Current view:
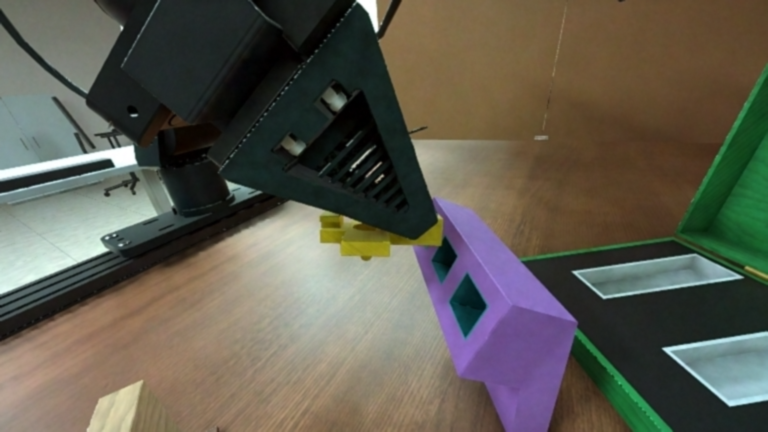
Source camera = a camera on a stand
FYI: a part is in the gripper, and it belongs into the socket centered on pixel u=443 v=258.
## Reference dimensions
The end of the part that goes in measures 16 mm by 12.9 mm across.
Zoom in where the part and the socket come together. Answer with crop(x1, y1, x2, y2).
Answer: crop(290, 110, 530, 350)
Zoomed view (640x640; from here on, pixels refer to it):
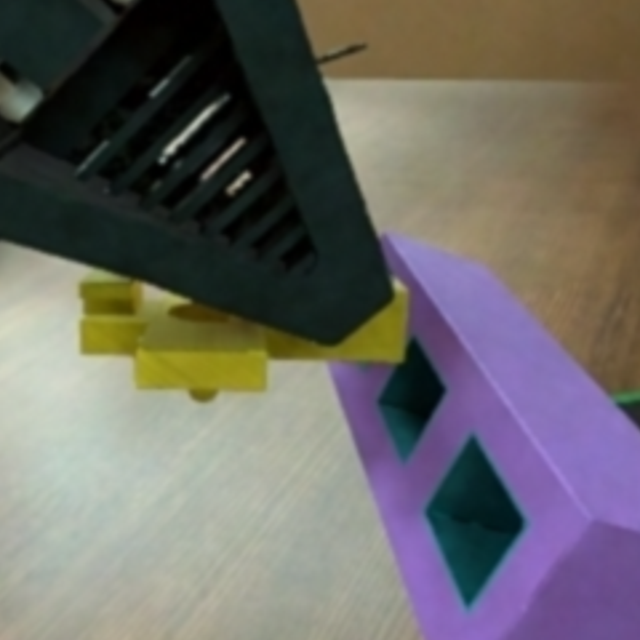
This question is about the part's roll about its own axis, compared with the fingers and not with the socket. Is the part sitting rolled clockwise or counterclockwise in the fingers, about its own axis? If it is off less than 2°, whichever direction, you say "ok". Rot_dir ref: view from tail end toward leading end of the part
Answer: counterclockwise
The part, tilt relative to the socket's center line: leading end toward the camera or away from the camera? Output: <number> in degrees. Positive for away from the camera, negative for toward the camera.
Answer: -14.3
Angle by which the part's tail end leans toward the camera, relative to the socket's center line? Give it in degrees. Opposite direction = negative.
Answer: -14.3
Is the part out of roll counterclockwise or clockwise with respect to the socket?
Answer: counterclockwise
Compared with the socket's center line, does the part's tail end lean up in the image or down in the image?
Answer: down
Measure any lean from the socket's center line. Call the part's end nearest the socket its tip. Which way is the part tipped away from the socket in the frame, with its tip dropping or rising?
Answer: rising
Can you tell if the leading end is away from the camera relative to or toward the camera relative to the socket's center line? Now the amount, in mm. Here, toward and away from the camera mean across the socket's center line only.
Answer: toward, 2.8 mm
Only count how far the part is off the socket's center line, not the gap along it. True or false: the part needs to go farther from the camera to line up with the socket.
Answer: True
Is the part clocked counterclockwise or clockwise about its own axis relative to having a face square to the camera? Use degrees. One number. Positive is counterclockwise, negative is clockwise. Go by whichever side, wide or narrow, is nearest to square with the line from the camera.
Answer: -14.0
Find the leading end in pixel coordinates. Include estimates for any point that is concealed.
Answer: (397, 315)
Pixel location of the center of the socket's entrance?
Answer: (409, 396)
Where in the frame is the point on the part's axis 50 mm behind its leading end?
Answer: (122, 308)
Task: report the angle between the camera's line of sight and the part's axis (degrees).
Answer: 78.7°
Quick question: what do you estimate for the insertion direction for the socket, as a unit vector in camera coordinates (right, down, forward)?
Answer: [0.92, 0.30, 0.24]
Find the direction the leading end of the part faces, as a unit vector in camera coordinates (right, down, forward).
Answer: [1.00, 0.02, 0.00]
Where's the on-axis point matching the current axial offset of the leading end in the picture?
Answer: (369, 384)
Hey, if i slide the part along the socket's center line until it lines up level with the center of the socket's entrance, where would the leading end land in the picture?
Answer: (437, 328)
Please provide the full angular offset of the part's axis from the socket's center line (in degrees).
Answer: 21.3°
